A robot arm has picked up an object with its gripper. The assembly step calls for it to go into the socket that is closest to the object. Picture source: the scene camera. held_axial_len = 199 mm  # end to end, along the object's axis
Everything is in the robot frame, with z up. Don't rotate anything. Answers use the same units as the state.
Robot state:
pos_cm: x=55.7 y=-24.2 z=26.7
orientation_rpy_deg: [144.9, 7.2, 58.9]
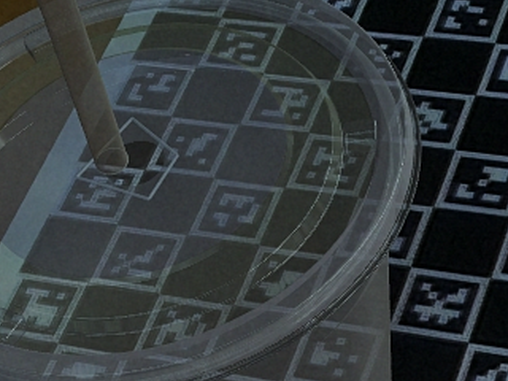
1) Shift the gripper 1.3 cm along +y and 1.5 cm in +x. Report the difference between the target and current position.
x=1.5 y=1.3 z=0.0

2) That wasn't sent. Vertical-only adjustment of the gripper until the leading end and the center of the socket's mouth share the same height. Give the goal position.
x=55.7 y=-24.2 z=26.3
